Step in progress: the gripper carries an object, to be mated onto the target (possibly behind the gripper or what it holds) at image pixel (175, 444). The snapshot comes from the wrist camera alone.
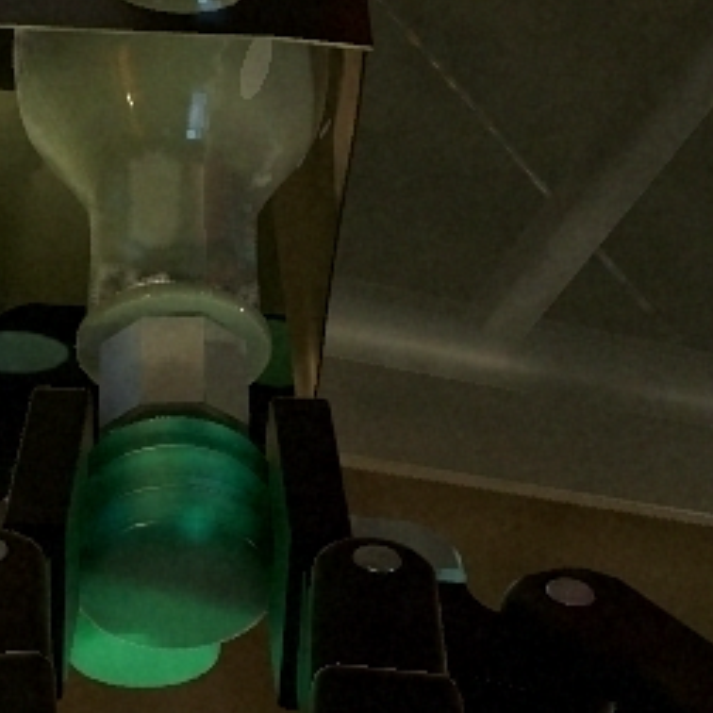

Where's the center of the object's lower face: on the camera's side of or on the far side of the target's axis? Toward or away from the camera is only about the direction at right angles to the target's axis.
Far side
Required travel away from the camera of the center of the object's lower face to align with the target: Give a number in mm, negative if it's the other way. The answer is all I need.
-1.9
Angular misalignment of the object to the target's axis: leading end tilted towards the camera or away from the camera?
Away
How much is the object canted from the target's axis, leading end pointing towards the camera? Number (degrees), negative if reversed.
-13.9
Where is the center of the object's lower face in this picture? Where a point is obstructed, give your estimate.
(175, 488)
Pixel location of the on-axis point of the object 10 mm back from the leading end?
(175, 548)
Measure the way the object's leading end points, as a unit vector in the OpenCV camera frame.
[-0.04, -0.67, 0.74]
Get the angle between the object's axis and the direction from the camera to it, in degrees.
45.6
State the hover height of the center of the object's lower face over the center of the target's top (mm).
5.4
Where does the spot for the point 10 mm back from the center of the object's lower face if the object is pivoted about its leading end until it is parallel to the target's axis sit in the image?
(175, 559)
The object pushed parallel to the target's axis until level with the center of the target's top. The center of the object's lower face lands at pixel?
(175, 452)
